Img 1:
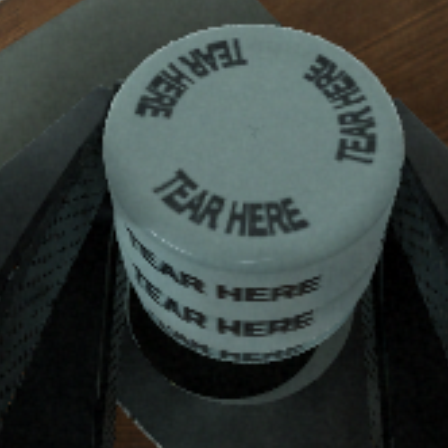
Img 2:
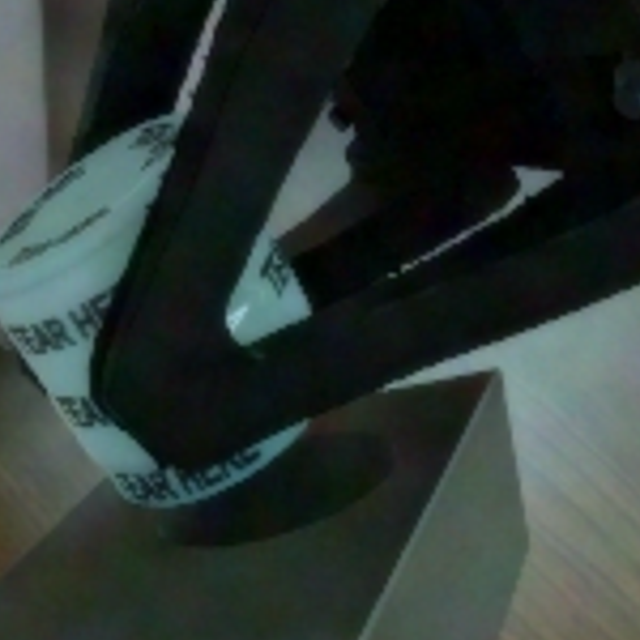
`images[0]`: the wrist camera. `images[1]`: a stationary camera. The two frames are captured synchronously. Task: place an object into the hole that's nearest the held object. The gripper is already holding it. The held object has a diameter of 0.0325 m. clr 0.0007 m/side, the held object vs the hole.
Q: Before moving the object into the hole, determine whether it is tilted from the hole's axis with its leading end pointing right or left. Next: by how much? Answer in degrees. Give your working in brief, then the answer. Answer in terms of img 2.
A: Leading end at (222, 425)
30 mm back along its center line: (95, 216)
If it were straight, that would be at (144, 179)
The difference has a component of 56.7 px left
At about 8.85 px/mm, that's 56.7 / 8.85 = 6.4 mm
Its back end leans asin(6.4 / 30) = 12° that way, so its leading end points right
Answer: right, 12°
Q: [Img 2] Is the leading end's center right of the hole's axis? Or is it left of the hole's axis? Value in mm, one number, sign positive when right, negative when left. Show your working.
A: Leading end at (222, 425), hole at (273, 486)
Gap along the axis ≈ 10.6 mm
Pushed straight in, it lands at (246, 500)
Its miss has a component of 30.2 px left
Scale that way ≈ 7.44 px/mm
Offset = 30.2 / 7.44 = 4.1 mm
Answer: -4.1
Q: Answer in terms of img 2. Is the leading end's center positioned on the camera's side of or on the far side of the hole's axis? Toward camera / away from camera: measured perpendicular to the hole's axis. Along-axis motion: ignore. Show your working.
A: Leading end at (222, 425), hole at (273, 486)
Gap along the axis ≈ 10.6 mm
Pushed straight in, it lands at (246, 500)
Its miss has a component of 4.3 px towards the camera
Scale that way ≈ 2.58 px/mm
Offset = 4.3 / 2.58 = 1.7 mm
Answer: camera's side
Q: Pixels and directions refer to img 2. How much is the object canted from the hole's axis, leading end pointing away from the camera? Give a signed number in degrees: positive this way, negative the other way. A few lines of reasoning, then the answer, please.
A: If it were straight, the object would be seen about 74° from end-on
It's seen about 64° from end-on
Its back end leans 74 - 64 = 10° towards the camera, so its leading end points away from the camera
Answer: 10
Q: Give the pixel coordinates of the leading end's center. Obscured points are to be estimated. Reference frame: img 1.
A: (248, 257)
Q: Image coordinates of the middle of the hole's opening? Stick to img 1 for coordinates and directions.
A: (241, 295)
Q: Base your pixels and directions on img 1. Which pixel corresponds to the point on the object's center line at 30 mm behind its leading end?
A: (253, 141)
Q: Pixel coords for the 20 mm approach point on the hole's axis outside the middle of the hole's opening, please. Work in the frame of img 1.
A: (259, 280)
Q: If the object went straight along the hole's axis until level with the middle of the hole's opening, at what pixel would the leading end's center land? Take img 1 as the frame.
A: (240, 267)
